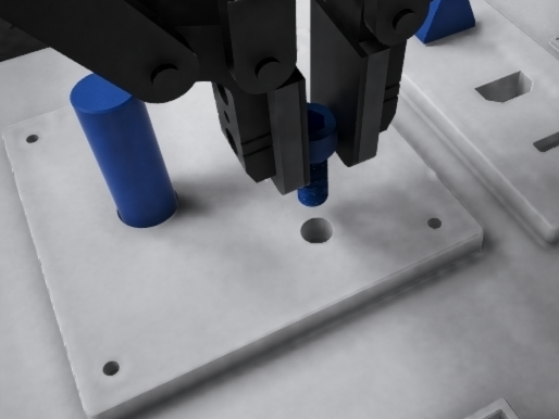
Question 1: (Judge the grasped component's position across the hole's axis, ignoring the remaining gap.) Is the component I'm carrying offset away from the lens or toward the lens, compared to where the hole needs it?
It's offset away from the lens.
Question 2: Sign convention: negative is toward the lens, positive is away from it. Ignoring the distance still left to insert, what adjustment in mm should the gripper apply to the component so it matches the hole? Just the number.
-5.3
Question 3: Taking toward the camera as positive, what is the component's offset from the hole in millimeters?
-5.3 mm
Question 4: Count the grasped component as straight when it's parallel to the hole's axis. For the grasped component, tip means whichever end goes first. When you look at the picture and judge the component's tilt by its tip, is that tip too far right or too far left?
The tip is too far left.
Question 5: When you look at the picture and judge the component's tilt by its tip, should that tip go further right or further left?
The tip should go further right.
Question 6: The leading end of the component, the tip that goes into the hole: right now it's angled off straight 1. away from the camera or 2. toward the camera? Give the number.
1
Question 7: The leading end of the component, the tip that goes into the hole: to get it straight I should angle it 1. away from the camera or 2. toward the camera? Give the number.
2
